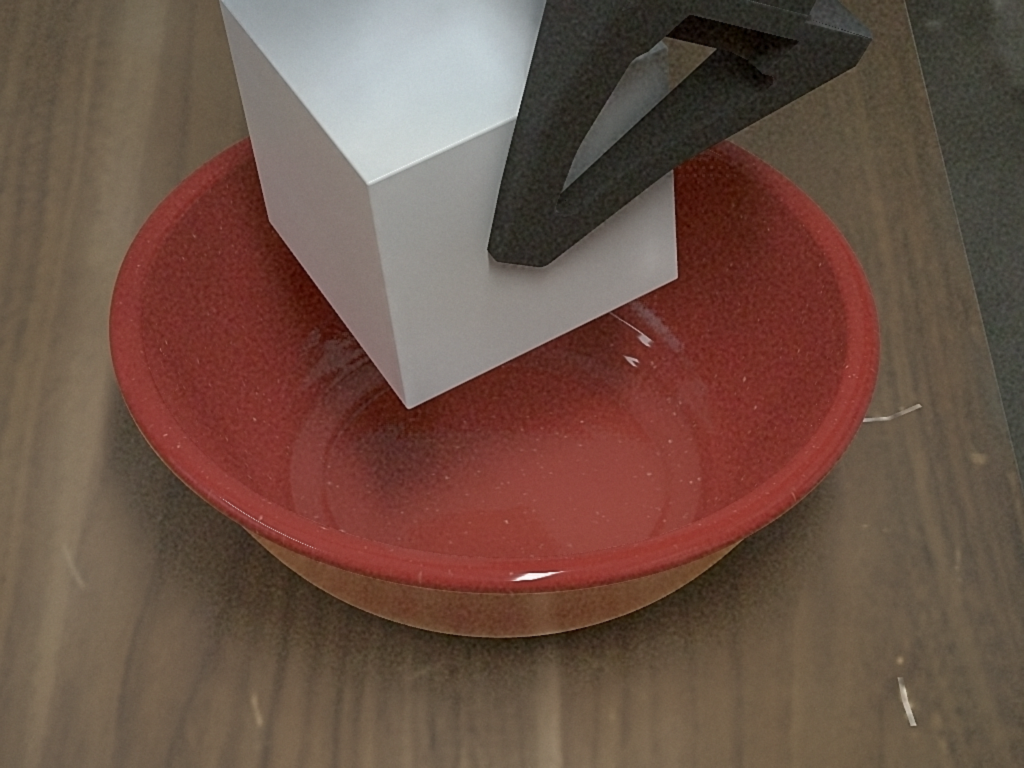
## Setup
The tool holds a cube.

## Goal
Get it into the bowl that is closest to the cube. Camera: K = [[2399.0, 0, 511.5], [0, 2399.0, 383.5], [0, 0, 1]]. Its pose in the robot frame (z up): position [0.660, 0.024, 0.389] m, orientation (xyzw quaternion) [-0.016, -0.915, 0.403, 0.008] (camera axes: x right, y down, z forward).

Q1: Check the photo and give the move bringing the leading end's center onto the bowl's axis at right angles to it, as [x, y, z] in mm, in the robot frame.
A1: [-5.5, 10.1, 0.0]
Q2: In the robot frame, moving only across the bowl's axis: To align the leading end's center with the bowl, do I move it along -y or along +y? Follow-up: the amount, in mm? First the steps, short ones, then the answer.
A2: Move right ≈ 5.7 mm, along [-1.00, 0.02, 0.00]
Move to the far side ≈ -10.0 mm, along [-0.02, -1.00, 0.00]
y: 5.7 × 0.02 + -10.0 × -1.0 = 10.1 mm
Answer: 10.1 mm +y
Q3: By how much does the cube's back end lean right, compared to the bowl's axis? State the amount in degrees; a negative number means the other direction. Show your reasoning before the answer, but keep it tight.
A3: Leading end at (469, 249)
50 mm back along its center line: (445, 77)
If it were straight, that would be at (467, 57)
The difference has a component of 21.5 px left
At about 4.97 px/mm, that's 21.5 / 4.97 = 4.3 mm
Its back end leans asin(4.3 / 50) = 5° that way, so its leading end points right
Answer: -5
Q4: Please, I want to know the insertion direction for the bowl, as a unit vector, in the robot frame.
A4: [0.00, 0.00, -1.00]
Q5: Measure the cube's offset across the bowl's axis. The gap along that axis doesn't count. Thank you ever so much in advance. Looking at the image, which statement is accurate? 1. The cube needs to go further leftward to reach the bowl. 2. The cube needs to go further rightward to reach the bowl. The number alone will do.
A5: 2
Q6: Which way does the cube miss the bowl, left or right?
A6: left
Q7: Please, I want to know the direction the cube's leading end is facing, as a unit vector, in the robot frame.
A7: [-0.09, -0.12, -0.99]
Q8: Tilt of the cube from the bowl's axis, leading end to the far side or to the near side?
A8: Far side
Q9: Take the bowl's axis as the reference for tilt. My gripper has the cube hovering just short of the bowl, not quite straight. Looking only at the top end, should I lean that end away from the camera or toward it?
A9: Away from the camera.
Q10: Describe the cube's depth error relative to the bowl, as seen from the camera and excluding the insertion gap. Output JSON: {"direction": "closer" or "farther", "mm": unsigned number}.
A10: {"direction": "farther", "mm": 10.0}
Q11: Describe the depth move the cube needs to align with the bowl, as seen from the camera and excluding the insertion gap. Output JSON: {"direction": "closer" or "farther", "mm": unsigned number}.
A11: {"direction": "closer", "mm": 10.0}
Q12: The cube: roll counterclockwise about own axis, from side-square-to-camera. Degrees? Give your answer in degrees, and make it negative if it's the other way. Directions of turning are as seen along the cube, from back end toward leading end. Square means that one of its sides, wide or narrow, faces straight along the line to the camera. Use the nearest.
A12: 24
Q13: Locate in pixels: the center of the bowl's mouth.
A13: (496, 303)
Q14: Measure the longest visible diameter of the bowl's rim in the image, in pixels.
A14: 704
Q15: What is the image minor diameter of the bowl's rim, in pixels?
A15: 458
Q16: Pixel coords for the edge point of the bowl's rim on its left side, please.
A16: (142, 306)
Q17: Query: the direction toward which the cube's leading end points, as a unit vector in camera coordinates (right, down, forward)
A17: [0.08, 0.65, 0.76]
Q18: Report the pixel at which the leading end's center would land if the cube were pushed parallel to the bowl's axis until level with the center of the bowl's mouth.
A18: (469, 274)
